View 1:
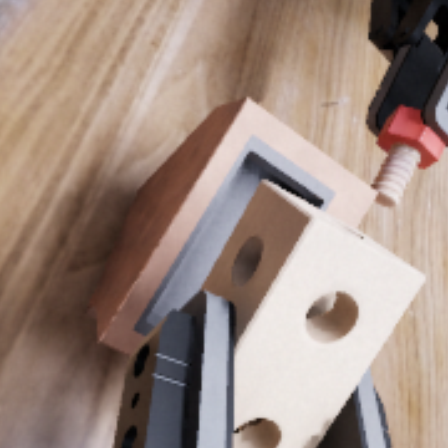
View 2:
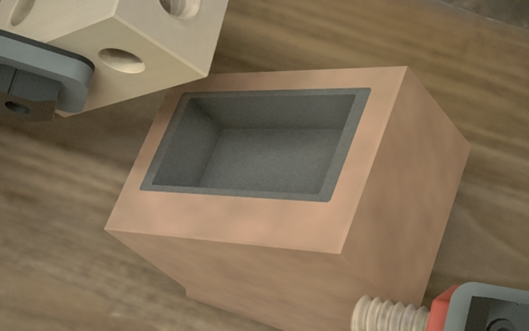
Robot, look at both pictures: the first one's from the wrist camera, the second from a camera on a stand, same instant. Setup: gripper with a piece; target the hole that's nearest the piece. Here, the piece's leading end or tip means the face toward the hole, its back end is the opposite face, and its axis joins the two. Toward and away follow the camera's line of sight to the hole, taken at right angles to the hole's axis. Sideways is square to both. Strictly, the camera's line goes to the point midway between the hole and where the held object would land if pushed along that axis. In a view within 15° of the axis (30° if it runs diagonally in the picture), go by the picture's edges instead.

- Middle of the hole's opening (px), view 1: (237, 259)
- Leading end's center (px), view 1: (249, 312)
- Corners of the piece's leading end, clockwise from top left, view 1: (261, 177), (358, 230), (238, 425), (138, 396)
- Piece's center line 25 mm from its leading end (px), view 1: (284, 368)
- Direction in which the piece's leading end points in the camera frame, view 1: [-0.29, -0.35, 0.89]
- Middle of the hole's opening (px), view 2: (248, 141)
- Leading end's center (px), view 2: (146, 50)
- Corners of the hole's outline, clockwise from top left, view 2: (190, 97), (356, 94), (318, 194), (151, 184)
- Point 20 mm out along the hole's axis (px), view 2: (207, 102)
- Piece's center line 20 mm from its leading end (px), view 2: (86, 12)
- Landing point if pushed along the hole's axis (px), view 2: (230, 129)
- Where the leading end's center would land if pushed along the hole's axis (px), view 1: (213, 276)

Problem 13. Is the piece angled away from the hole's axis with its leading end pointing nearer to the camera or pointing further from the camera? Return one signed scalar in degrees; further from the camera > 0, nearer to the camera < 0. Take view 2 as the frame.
-4

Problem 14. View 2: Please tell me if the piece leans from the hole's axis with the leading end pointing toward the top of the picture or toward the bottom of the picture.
Up

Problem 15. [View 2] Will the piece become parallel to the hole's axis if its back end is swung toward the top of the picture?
Yes

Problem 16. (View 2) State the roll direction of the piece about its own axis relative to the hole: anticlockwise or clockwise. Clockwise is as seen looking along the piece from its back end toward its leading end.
Anticlockwise

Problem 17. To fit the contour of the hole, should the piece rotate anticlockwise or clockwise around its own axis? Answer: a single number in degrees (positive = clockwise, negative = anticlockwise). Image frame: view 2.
5

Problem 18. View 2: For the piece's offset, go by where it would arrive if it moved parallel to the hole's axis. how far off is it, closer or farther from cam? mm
farther, 9.6 mm

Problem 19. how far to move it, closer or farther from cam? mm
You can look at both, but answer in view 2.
closer, 9.6 mm

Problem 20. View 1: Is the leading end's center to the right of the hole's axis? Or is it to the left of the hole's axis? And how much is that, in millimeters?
Left, 8.2 mm

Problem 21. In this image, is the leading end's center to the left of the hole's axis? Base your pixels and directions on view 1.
Yes
